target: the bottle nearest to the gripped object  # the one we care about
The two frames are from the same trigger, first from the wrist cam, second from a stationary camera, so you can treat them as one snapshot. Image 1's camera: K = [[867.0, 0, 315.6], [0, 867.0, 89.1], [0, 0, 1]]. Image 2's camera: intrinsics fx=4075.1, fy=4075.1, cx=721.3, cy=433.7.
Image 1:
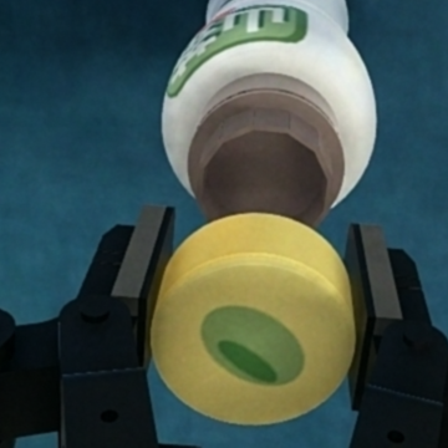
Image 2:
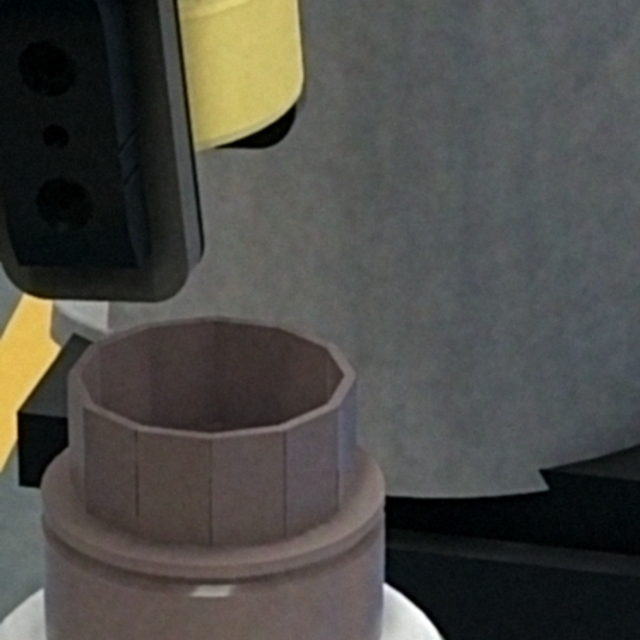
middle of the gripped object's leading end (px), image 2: (132, 101)
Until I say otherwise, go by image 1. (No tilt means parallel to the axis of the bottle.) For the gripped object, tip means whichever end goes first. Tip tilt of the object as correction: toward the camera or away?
As correction, the tip should be tilted 4° away from the camera.
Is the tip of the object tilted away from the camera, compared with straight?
No
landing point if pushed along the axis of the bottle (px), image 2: (137, 367)
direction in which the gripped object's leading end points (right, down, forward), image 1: [-0.03, -0.36, 0.93]
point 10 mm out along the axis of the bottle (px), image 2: (211, 299)
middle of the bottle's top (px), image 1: (264, 189)
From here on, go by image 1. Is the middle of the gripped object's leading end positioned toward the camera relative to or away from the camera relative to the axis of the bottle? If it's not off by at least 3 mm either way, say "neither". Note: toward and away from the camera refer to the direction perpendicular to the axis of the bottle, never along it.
away
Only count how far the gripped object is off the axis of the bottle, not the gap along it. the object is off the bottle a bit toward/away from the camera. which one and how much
away, 9 mm
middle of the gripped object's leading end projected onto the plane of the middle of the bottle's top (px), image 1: (261, 223)
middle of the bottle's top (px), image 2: (212, 375)
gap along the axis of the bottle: 34 mm
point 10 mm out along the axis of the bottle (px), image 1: (262, 206)
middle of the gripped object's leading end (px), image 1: (256, 293)
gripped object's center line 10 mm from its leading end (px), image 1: (254, 321)
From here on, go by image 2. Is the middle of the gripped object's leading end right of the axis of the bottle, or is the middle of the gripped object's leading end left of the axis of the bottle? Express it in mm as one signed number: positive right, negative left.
-9
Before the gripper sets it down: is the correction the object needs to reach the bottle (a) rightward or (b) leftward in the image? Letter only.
a
